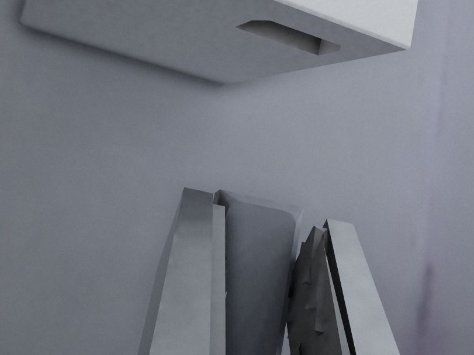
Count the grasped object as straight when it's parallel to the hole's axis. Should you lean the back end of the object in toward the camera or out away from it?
away
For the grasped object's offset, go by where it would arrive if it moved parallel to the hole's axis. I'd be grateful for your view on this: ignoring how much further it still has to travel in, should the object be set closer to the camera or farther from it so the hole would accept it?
farther
